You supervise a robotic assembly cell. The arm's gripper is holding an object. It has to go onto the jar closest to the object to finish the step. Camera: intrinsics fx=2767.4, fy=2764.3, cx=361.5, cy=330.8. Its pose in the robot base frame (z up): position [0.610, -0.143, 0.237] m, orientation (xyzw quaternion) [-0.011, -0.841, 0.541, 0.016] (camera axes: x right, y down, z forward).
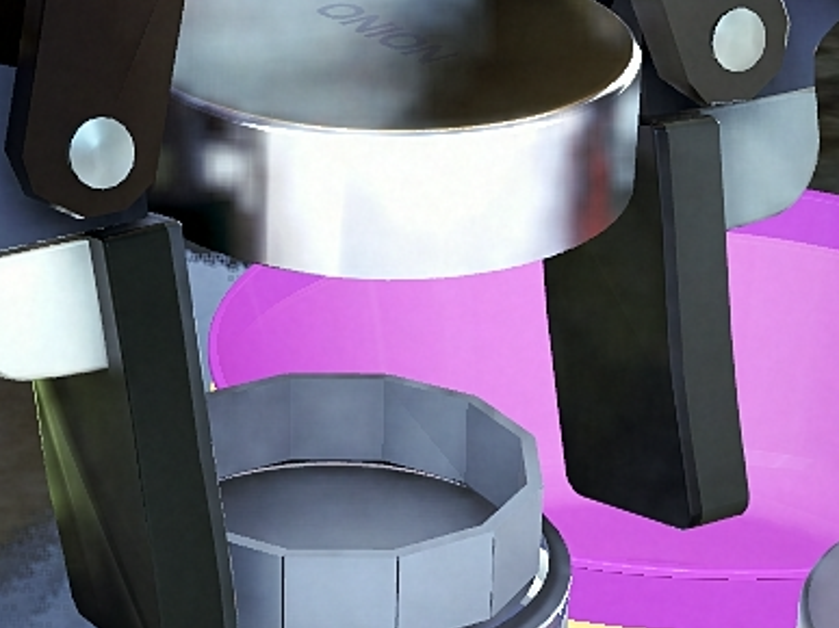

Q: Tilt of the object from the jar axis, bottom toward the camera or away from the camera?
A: away
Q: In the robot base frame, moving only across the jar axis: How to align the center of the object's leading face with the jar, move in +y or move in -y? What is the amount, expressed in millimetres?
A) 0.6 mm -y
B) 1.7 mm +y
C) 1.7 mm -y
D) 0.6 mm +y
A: C
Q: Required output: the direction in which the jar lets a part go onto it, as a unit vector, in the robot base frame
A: [0.00, 0.00, -1.00]
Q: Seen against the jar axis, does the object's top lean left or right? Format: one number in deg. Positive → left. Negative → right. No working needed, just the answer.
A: 0
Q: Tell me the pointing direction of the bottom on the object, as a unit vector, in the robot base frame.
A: [0.00, -0.03, -1.00]
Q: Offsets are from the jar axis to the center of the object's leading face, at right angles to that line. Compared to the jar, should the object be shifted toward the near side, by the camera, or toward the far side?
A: Toward the far side, 1.6 mm.
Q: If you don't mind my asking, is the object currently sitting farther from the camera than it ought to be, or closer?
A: closer
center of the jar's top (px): (338,459)
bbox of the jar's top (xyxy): [134, 372, 544, 558]
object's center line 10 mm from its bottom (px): (382,64)
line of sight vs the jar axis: 63°
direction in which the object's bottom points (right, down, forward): [-0.02, 0.90, 0.44]
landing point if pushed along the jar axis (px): (374,467)
